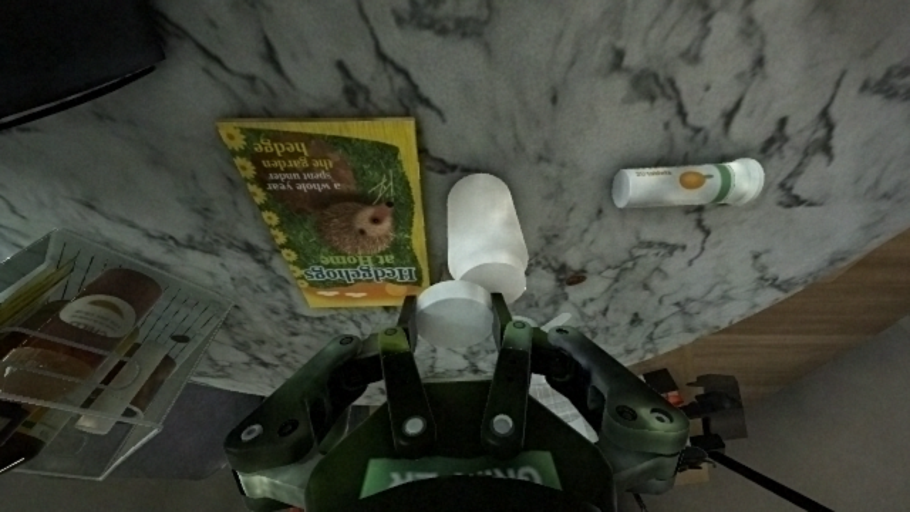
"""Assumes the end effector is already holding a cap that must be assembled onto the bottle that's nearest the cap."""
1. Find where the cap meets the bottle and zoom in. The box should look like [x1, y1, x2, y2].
[330, 150, 560, 380]
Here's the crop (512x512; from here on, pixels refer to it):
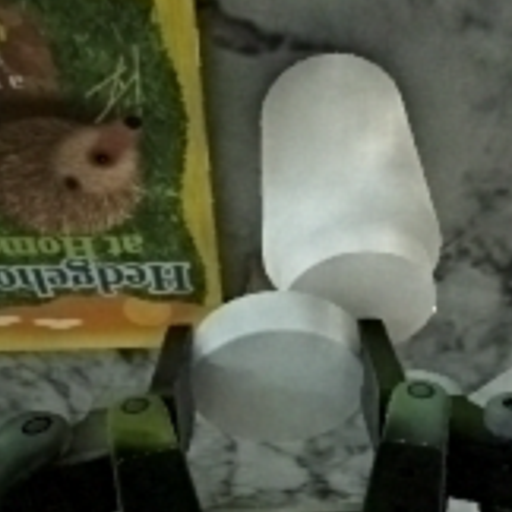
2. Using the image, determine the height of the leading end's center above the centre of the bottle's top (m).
0.0050 m
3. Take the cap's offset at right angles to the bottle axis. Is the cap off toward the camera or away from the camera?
away from the camera
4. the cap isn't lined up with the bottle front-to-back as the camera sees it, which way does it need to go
forward, toward the camera
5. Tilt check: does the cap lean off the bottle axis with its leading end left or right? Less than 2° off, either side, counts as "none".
none
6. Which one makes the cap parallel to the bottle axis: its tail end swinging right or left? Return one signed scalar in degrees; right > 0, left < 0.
-0.8
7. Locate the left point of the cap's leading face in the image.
[192, 360]
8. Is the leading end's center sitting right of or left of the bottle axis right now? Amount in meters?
left, 0.0231 m
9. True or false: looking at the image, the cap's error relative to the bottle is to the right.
False
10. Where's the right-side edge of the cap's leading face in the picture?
[363, 345]
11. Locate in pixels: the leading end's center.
[277, 352]
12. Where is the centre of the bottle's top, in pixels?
[359, 306]
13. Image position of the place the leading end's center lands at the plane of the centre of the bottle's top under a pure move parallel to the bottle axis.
[277, 338]
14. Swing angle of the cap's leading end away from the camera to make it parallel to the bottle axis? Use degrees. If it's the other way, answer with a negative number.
-3.6
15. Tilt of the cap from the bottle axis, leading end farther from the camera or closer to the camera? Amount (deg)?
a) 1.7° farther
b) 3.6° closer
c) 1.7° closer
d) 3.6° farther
d
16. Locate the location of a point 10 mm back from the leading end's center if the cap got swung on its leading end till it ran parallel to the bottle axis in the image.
[278, 383]
